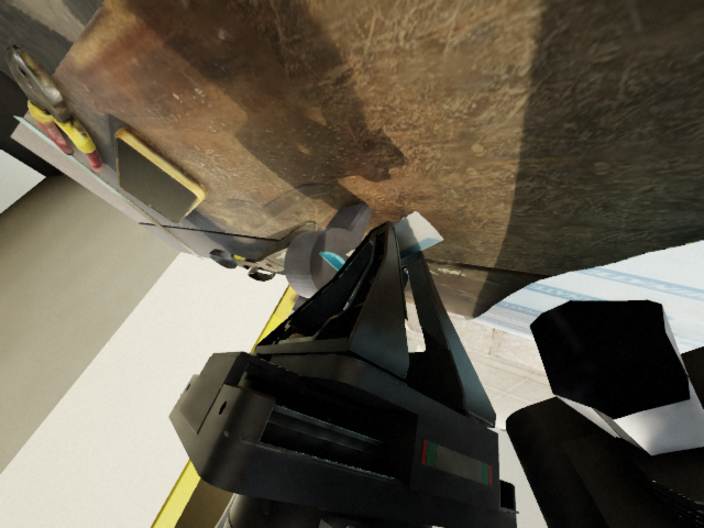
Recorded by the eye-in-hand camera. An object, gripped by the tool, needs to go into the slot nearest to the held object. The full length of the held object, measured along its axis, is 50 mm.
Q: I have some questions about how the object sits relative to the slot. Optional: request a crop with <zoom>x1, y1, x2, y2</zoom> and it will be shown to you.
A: <zoom>270, 170, 440, 340</zoom>
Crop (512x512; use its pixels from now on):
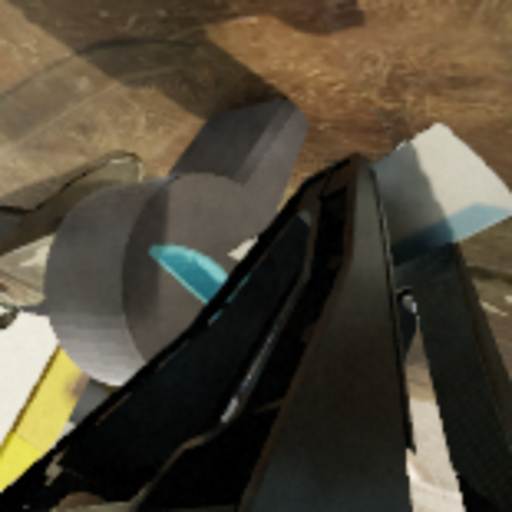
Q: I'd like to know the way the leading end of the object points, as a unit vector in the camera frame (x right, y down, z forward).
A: [-0.65, 0.37, 0.66]
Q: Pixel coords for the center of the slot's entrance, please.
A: (212, 284)
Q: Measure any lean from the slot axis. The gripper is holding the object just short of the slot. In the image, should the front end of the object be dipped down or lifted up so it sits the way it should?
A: up
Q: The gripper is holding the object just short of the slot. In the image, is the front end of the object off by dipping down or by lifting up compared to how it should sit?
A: down
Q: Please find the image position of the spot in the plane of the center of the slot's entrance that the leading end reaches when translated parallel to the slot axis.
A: (243, 281)
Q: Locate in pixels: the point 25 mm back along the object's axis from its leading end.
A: (363, 229)
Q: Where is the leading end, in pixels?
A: (270, 281)
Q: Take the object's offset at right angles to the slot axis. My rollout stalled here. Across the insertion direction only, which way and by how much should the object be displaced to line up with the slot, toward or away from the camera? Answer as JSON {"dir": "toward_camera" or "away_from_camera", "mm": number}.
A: {"dir": "toward_camera", "mm": 8.7}
